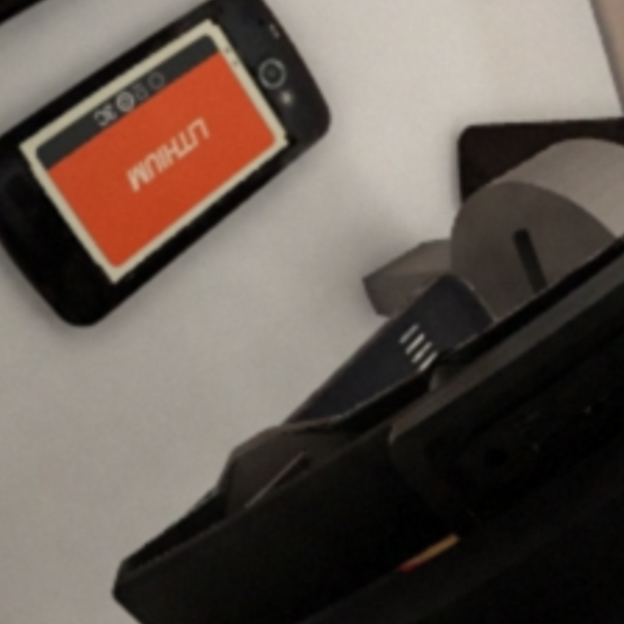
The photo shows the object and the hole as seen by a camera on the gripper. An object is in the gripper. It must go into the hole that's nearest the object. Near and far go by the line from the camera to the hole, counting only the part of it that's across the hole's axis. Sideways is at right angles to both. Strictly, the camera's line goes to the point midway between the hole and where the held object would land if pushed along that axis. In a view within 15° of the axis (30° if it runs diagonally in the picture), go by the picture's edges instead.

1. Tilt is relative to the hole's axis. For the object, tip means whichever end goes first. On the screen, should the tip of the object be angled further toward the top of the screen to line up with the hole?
No

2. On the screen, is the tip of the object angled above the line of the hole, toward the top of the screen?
Yes

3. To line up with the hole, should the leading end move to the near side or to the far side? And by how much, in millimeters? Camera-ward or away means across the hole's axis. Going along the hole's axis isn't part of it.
near side, 2.0 mm

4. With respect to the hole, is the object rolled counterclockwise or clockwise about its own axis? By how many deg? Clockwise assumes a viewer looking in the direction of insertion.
counterclockwise, 4.6°

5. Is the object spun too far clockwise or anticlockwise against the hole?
anticlockwise

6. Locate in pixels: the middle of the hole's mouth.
(547, 308)

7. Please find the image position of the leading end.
(496, 327)

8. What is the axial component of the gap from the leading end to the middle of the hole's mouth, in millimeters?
18.0 mm

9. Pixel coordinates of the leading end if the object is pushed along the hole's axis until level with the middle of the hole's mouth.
(534, 298)
